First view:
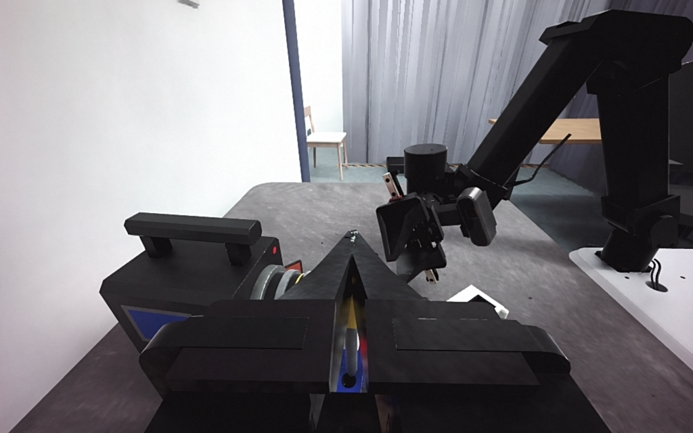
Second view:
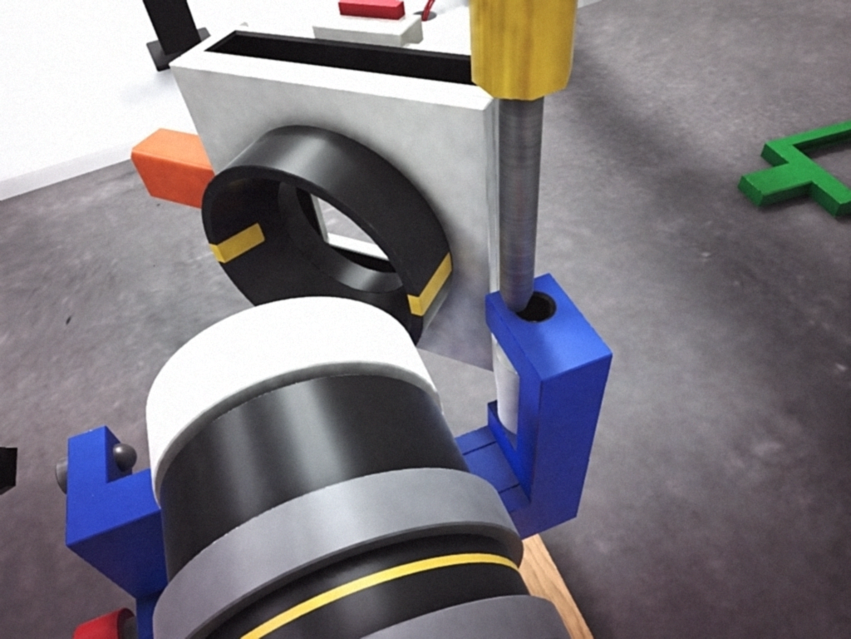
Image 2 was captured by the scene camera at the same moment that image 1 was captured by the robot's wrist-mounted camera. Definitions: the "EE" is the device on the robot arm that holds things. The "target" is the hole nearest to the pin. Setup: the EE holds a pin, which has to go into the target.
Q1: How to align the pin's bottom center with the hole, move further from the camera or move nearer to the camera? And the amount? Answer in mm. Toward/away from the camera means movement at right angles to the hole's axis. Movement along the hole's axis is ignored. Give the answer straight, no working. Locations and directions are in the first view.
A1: 4 mm nearer
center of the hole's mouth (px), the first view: (348, 380)
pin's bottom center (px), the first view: (351, 373)
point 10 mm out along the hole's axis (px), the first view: (348, 370)
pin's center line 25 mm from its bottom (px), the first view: (351, 348)
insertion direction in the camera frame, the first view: [0.02, 0.87, 0.49]
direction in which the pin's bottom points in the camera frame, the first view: [0.01, 0.88, 0.48]
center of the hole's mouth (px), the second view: (534, 306)
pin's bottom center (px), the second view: (515, 305)
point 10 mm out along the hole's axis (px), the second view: (536, 273)
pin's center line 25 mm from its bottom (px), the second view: (518, 212)
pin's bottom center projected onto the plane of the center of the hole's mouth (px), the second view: (515, 308)
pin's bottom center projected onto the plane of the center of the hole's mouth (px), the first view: (351, 374)
